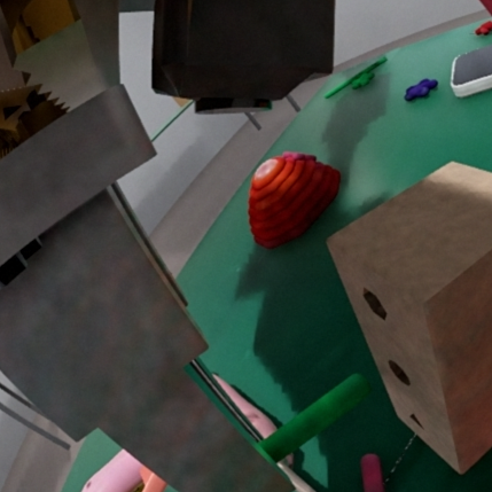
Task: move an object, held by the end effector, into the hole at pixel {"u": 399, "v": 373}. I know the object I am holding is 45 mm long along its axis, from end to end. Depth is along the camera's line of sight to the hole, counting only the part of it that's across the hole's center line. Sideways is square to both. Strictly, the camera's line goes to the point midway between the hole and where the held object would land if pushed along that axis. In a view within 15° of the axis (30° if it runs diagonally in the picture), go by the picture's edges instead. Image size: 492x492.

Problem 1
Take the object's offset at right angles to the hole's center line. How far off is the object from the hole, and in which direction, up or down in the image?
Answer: 3.0 mm up

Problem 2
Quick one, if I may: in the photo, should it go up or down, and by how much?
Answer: Down, 3.0 mm

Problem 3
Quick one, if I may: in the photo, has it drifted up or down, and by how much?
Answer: Up, 3.0 mm

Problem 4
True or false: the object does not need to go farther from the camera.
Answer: True
